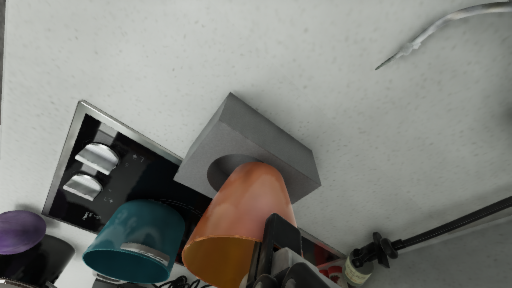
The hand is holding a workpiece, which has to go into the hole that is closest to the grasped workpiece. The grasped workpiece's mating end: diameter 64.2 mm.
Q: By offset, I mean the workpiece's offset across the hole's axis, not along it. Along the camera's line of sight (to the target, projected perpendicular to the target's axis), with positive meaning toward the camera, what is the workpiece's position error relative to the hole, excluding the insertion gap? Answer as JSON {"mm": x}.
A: {"mm": 3.0}
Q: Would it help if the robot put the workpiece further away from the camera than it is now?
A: Yes
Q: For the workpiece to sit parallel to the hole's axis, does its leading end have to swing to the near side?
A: Yes
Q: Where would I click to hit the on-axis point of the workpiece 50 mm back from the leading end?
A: (249, 229)
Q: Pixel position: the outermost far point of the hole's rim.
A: (238, 199)
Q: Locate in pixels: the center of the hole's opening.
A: (240, 179)
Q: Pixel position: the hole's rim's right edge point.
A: (273, 183)
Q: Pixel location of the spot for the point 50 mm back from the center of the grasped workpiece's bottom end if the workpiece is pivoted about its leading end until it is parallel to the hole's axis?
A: (254, 230)
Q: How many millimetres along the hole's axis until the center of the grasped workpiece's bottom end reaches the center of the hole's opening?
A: 2.5 mm
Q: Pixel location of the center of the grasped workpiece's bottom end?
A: (257, 181)
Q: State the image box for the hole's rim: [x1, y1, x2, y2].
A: [206, 153, 273, 200]
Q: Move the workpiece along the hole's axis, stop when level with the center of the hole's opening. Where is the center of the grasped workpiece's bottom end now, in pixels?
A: (257, 179)
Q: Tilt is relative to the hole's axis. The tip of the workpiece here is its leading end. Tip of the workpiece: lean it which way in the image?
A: Left
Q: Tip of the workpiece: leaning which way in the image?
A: Right
